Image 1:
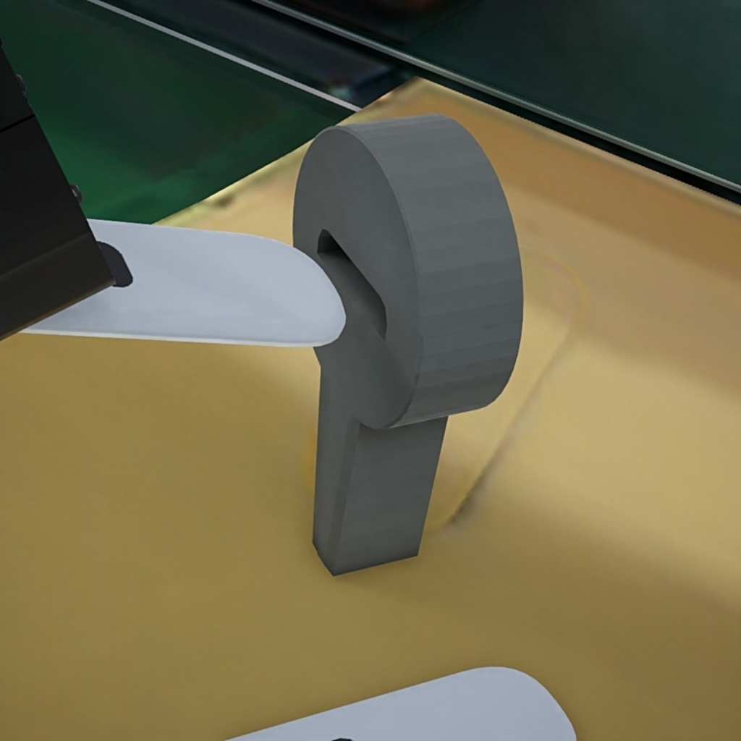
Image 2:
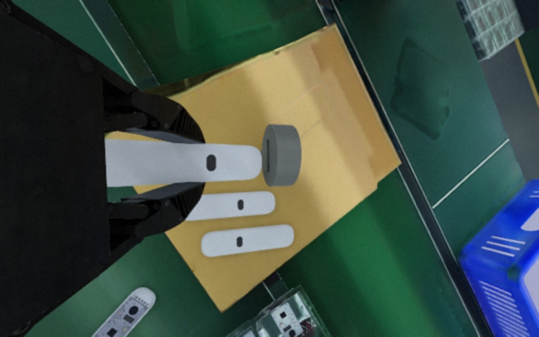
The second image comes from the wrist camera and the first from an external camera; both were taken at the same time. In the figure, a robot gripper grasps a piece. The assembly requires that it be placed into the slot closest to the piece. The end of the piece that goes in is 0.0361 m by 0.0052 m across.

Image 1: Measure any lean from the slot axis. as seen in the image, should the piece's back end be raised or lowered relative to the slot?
it should be lowered.
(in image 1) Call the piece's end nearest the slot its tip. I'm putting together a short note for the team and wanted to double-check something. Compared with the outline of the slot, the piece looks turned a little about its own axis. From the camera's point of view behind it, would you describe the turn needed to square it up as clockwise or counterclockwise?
Counterclockwise
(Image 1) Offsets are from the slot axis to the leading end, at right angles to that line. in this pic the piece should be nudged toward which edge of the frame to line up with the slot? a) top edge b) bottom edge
a
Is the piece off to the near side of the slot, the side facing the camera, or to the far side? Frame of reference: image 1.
near
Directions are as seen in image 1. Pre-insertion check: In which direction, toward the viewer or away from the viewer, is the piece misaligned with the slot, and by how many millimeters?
Toward the viewer, 8.9 mm
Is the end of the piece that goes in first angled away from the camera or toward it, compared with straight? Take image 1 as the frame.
away
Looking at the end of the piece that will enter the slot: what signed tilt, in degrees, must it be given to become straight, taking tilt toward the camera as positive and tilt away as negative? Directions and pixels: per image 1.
10°
